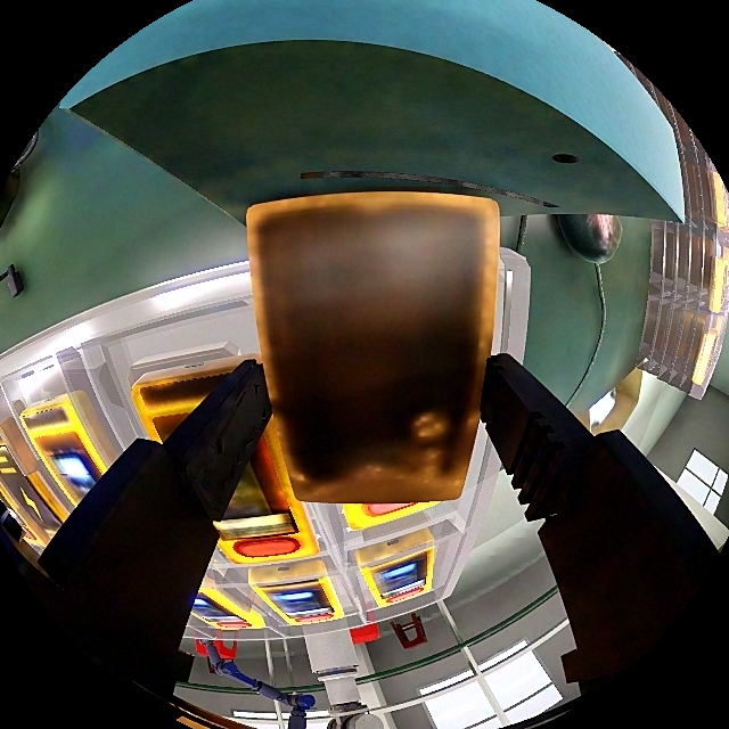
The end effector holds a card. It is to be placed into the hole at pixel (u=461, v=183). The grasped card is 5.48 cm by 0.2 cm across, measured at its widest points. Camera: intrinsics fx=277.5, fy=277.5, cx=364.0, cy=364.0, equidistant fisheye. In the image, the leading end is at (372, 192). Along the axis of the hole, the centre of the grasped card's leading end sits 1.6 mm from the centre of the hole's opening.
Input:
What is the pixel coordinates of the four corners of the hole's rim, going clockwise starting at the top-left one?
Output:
(320, 172), (553, 204), (543, 205), (317, 177)
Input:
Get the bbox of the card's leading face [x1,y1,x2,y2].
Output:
[246, 199, 498, 207]
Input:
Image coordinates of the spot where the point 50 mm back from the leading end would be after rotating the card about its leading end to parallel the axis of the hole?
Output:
(381, 406)
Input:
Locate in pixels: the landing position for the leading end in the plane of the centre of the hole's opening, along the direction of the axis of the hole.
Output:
(371, 185)
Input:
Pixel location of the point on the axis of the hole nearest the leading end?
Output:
(462, 191)
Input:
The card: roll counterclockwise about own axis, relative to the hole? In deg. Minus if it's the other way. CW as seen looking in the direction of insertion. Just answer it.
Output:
17
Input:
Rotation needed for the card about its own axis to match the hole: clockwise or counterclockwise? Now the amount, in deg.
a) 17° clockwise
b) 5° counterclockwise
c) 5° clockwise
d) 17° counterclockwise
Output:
a
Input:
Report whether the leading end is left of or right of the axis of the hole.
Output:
Left
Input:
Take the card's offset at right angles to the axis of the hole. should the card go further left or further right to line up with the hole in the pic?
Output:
further right
